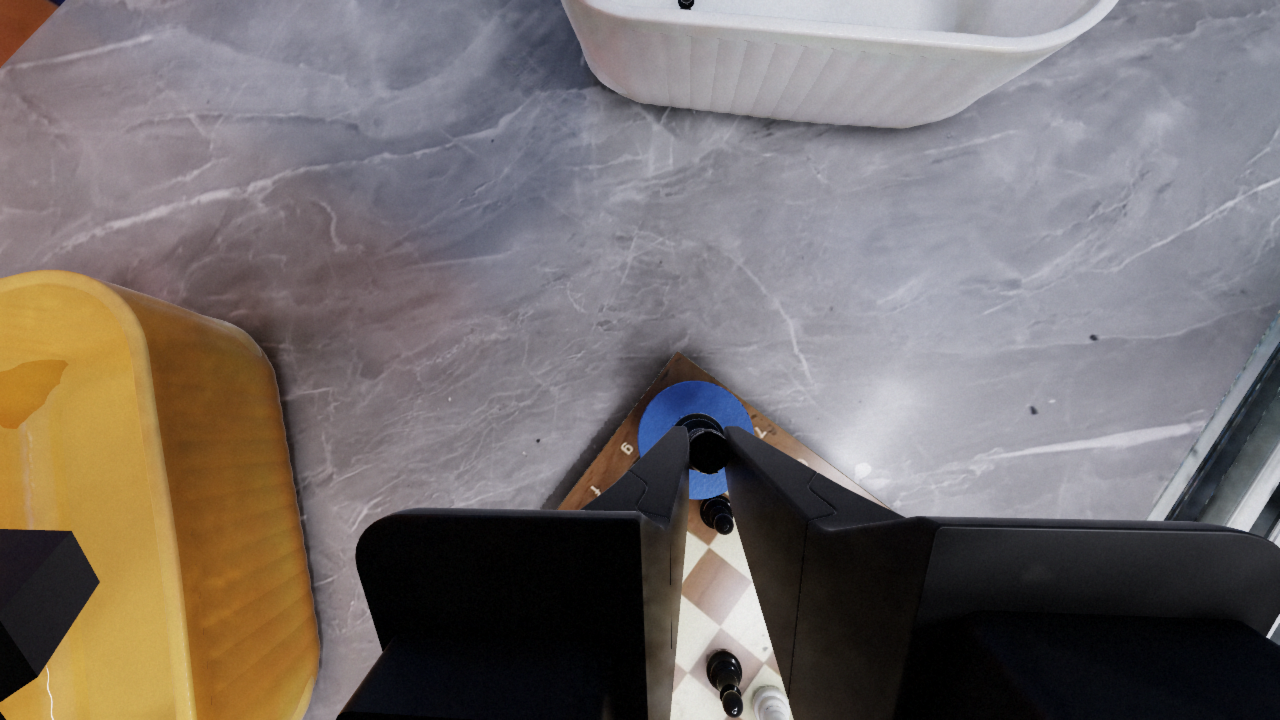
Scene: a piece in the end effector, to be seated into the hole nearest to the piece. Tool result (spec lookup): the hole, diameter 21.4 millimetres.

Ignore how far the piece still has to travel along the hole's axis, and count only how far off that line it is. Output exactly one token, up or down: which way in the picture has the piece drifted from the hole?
up
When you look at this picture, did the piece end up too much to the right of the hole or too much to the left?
left
